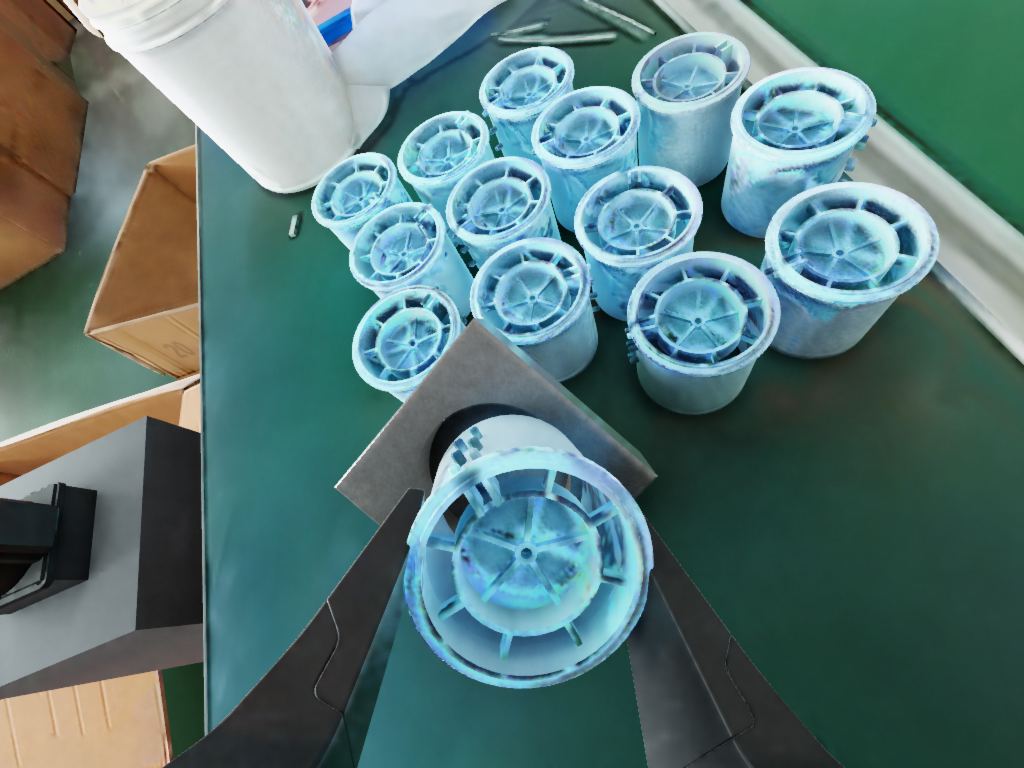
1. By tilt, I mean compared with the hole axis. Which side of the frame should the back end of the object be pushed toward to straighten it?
Left

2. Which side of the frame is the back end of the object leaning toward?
Right

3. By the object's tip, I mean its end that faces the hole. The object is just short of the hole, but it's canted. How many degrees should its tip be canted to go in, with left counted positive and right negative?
-9°

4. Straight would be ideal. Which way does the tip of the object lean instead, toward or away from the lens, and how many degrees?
Away from the lens, 3°

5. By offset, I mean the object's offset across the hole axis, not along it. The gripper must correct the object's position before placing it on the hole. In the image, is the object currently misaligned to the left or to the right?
To the right

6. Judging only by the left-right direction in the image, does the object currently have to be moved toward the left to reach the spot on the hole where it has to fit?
Yes

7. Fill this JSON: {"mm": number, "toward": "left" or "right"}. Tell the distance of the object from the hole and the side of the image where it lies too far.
{"mm": 7, "toward": "right"}
